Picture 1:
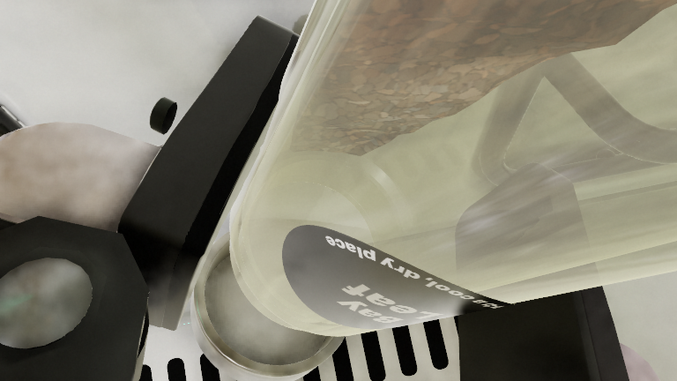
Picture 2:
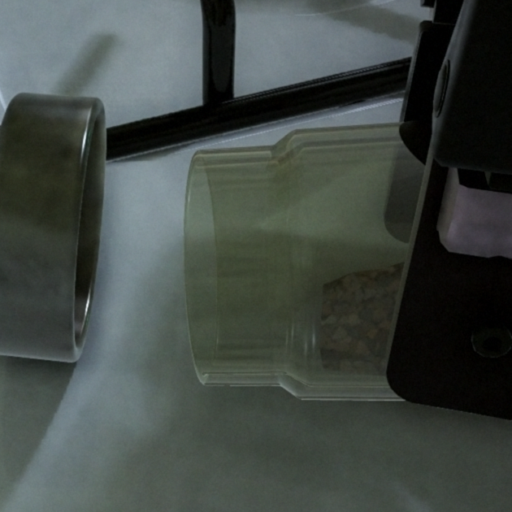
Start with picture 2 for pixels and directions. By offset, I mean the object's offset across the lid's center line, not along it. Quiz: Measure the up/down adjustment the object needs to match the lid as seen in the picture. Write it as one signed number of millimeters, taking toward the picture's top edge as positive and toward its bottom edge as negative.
+4 mm
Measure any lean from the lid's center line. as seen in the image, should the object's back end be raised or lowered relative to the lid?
it should be lowered.
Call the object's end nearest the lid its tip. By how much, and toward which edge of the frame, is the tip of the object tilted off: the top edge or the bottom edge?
7° toward the bottom edge
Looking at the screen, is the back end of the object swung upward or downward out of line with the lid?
upward
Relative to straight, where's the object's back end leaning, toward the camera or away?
It's leaning toward the camera.
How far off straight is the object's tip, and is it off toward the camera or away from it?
9°, away from the camera
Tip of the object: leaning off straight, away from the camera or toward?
Away
